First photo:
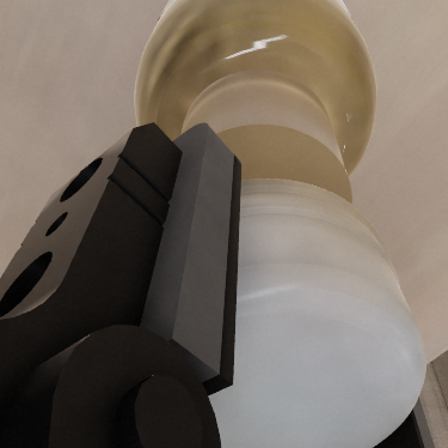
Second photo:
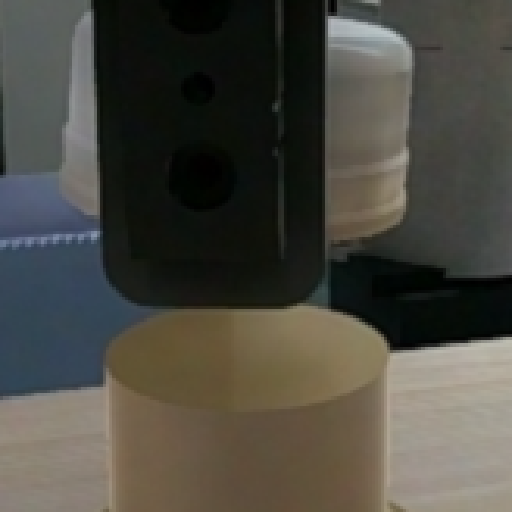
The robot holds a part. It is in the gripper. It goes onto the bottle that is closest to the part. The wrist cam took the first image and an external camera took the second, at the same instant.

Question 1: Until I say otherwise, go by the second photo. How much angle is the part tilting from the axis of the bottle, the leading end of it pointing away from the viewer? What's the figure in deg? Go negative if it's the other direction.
0
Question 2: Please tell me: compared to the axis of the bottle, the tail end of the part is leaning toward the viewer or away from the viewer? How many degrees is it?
0°
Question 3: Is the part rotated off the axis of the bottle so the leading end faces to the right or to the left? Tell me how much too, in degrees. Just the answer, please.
5° left
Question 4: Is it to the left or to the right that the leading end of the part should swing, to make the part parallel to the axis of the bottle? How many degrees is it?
5° right
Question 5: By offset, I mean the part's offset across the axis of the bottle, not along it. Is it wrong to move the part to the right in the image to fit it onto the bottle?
No
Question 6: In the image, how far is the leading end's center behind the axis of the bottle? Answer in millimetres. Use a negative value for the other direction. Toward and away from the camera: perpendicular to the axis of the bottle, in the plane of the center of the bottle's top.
-1.0
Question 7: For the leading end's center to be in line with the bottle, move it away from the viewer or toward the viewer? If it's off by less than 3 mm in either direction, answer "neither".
neither
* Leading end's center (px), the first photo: (259, 291)
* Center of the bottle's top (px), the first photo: (259, 209)
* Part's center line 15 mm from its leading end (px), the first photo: (268, 366)
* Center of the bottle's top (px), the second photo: (247, 349)
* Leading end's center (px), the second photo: (233, 195)
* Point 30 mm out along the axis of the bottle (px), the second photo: (244, 112)
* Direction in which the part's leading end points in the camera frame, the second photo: [-0.08, 0.98, 0.18]
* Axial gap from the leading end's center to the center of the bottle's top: 20.0 mm
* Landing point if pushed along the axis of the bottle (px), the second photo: (235, 352)
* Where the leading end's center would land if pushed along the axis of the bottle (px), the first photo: (257, 217)
